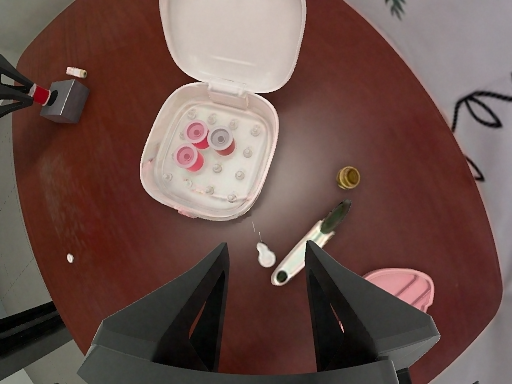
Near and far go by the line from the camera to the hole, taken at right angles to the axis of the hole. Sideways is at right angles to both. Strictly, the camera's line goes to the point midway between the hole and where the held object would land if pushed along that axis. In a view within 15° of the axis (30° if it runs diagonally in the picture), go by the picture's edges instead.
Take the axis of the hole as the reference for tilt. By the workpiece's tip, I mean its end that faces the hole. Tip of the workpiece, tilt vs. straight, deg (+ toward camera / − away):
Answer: 7°
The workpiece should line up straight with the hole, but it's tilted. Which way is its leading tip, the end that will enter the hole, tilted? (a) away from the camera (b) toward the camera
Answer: b
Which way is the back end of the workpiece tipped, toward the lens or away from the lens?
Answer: Away from the lens
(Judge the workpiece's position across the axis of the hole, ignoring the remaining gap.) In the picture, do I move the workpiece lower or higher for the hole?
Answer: Move it higher in the picture.
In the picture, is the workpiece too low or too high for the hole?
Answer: It's too low in the picture.
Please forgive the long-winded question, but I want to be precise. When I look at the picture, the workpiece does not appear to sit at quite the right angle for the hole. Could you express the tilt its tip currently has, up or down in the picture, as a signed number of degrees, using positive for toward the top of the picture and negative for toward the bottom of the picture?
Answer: +4°
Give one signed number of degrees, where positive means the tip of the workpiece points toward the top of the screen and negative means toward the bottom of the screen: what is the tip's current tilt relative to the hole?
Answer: 4
